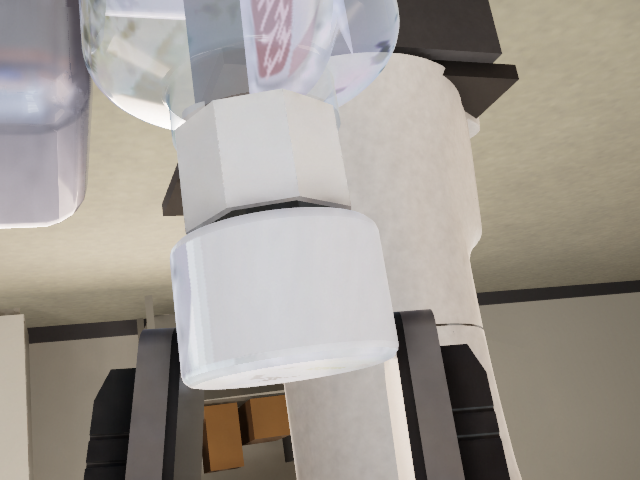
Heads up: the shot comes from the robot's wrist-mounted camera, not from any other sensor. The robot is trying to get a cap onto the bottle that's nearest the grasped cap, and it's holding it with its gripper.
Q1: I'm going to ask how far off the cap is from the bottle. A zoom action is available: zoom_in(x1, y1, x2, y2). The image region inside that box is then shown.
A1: zoom_in(60, 60, 410, 410)
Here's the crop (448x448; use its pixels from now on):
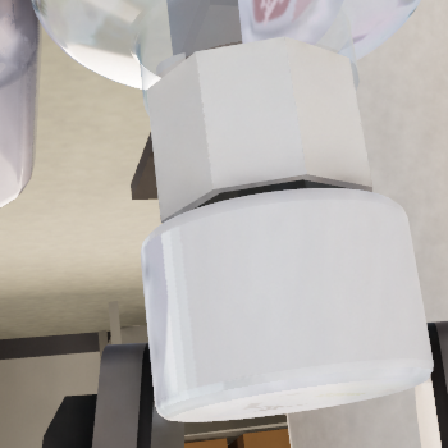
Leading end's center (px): (274, 228)
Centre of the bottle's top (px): (273, 219)
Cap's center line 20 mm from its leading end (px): (296, 389)
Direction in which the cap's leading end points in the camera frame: [-0.15, -0.95, 0.26]
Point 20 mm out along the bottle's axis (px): (295, 377)
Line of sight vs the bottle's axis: 71.3°
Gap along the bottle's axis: 1 mm
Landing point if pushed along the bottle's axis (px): (272, 218)
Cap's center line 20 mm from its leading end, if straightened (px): (296, 387)
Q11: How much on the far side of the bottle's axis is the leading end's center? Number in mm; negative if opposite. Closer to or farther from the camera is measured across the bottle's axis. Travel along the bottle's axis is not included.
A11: 0
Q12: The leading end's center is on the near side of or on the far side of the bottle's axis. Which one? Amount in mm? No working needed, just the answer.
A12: 0 mm
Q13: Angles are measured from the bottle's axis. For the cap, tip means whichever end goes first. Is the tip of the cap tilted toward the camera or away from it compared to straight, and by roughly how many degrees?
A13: Toward the camera, 2.6°
